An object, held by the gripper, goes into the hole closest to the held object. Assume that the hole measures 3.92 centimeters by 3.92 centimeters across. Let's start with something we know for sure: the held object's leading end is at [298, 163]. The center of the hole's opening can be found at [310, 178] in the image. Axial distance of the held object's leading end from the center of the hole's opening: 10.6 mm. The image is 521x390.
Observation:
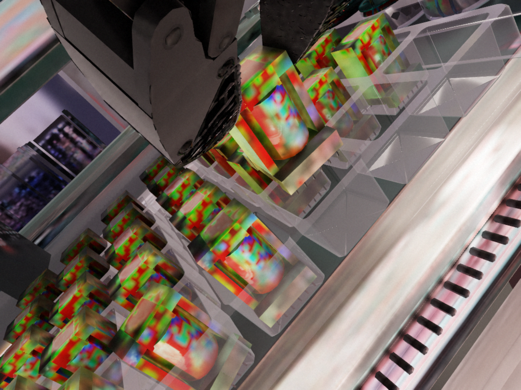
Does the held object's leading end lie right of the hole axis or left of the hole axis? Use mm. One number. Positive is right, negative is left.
0.5
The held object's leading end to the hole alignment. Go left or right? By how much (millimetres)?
left, 0.5 mm
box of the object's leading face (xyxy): [262, 135, 339, 195]
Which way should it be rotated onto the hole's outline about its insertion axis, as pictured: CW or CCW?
CCW
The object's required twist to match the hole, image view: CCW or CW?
CCW
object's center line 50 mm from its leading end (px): [244, 78]
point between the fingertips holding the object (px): [248, 95]
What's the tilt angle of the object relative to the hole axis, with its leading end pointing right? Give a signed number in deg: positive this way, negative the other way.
-5
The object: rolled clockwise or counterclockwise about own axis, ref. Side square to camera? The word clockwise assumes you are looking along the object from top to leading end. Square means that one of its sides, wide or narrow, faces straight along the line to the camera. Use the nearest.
counterclockwise
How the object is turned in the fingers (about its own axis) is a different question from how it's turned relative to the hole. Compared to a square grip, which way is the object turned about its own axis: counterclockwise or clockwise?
clockwise
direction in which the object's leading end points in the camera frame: [0.49, 0.59, 0.64]
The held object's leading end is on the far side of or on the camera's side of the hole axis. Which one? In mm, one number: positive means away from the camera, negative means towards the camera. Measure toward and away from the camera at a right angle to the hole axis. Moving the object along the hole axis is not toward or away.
0.0
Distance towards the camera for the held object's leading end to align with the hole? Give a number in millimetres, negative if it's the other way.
0.0
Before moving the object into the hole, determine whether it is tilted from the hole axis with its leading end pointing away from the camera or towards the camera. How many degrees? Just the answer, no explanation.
away, 13°
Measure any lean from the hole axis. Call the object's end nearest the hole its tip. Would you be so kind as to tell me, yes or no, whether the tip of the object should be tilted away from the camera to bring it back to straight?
No
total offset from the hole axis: 0.5 mm
